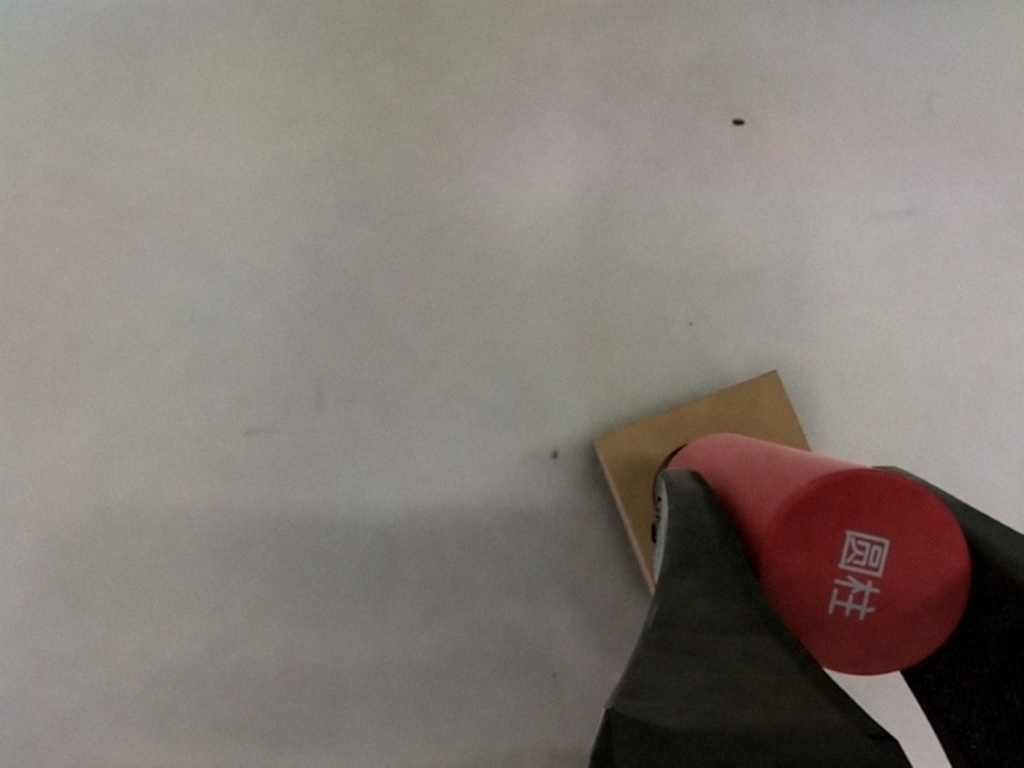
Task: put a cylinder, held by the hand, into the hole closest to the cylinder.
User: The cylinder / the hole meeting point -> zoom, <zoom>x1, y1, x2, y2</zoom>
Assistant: <zoom>520, 290, 870, 640</zoom>
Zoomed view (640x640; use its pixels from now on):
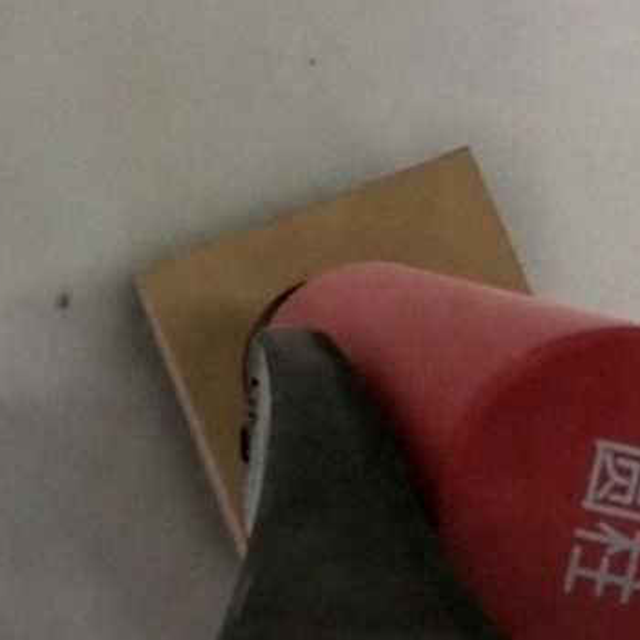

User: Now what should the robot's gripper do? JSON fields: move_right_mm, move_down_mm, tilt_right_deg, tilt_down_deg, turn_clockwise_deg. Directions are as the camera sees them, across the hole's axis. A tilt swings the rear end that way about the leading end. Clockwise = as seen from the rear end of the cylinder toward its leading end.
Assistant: {"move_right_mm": 2.4, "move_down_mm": 1.7, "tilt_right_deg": -4, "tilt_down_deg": -7, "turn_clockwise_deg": 0}

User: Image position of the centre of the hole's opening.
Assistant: (346, 374)

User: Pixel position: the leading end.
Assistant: (372, 375)

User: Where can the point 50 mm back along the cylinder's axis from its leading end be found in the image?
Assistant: (551, 487)

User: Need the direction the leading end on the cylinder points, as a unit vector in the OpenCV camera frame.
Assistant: [0.03, -0.02, 1.00]

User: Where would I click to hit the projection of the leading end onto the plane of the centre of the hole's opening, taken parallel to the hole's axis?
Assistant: (329, 362)
